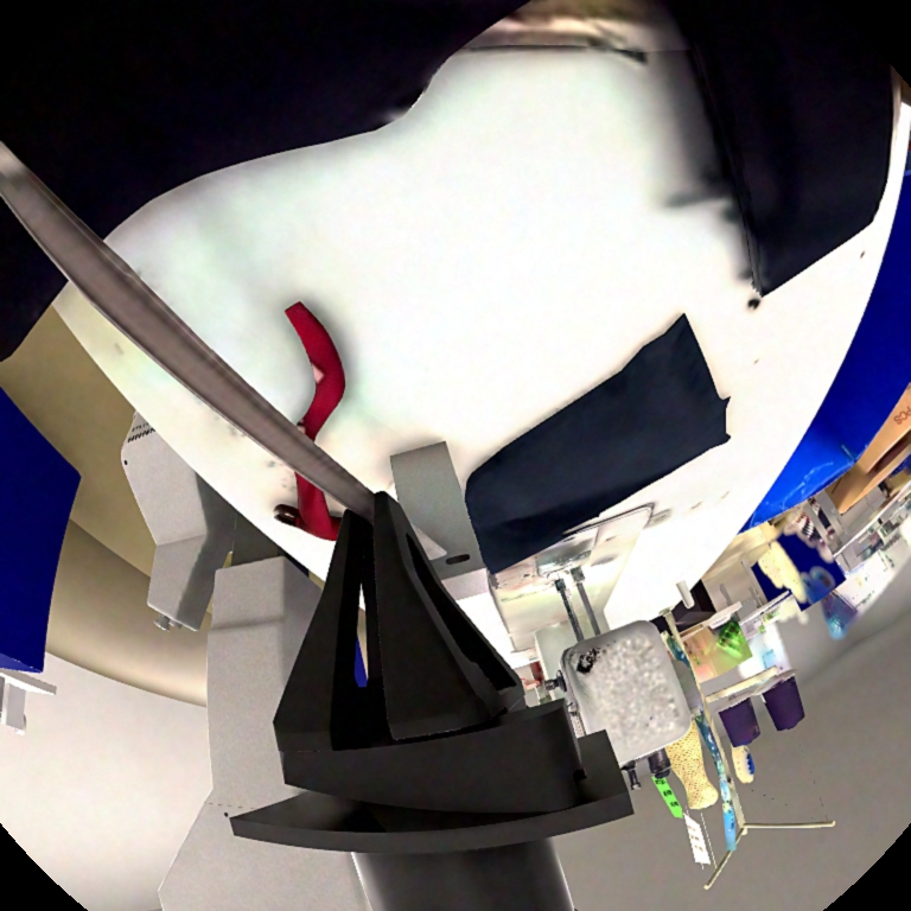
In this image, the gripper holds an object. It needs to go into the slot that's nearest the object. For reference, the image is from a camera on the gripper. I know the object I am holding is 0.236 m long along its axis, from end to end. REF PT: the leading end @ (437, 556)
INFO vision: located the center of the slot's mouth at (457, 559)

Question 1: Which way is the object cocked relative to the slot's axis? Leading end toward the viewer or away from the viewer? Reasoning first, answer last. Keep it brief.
Leading end at (437, 556)
50 mm back along its center line: (396, 527)
If it were straight, that would be at (416, 502)
The difference has a component of 15.0 px toward the viewer
At about 2.14 px/mm, that's 15.0 / 2.14 = 7.0 mm
Its rear end leans asin(7.0 / 50) = 8° that way, so its leading end points away from the viewer
Final answer: away
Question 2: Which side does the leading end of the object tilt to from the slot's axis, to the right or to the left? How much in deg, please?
right, 12°
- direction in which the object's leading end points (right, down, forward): [0.28, 0.45, 0.85]
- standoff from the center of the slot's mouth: 12.0 mm
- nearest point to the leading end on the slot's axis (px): (454, 549)
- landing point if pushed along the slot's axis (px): (441, 565)
